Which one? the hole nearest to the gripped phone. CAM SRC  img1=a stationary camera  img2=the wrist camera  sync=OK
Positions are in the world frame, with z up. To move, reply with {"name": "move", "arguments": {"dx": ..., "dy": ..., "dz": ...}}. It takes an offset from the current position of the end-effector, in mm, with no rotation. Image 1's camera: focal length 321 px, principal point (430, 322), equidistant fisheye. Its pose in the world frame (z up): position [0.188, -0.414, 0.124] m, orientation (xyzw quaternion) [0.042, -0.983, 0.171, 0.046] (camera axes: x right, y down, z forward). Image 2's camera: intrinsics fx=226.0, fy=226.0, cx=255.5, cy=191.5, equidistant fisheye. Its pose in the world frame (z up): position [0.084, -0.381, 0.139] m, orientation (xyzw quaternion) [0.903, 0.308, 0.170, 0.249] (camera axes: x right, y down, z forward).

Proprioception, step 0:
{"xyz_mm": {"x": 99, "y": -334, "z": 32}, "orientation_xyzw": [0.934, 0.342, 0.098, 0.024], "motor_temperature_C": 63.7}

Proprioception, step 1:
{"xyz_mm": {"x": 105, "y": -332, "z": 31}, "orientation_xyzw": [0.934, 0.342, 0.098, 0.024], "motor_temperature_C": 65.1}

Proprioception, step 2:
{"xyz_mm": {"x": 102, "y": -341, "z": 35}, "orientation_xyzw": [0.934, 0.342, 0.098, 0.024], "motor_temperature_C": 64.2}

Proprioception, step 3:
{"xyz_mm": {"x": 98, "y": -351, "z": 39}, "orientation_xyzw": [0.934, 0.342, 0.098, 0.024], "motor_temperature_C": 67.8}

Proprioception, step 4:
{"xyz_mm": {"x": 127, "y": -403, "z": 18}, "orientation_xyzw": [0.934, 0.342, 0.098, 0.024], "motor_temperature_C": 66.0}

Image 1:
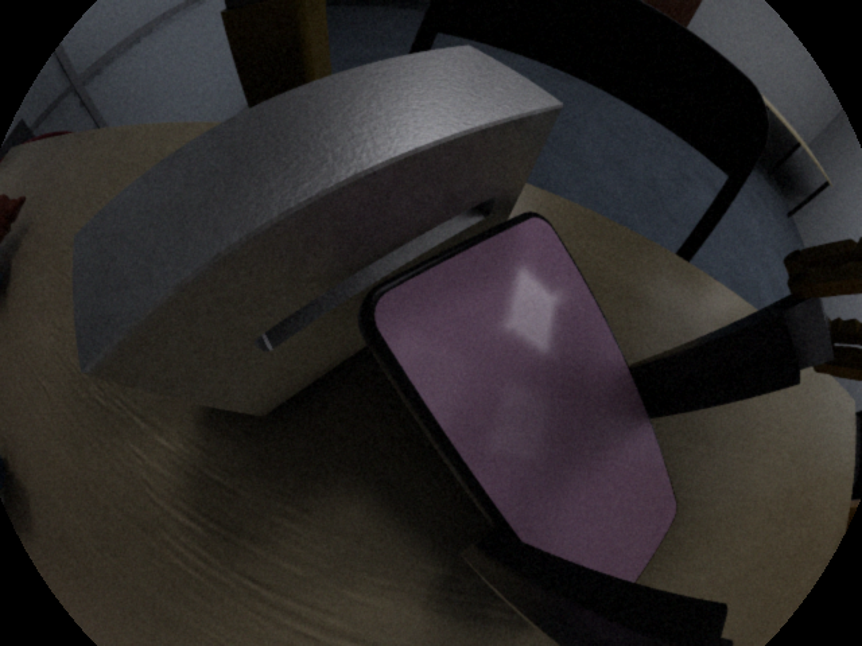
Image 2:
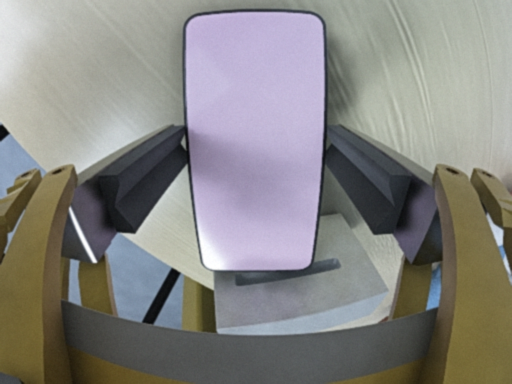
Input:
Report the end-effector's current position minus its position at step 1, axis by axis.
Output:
{"x": 22, "y": -71, "z": -13}
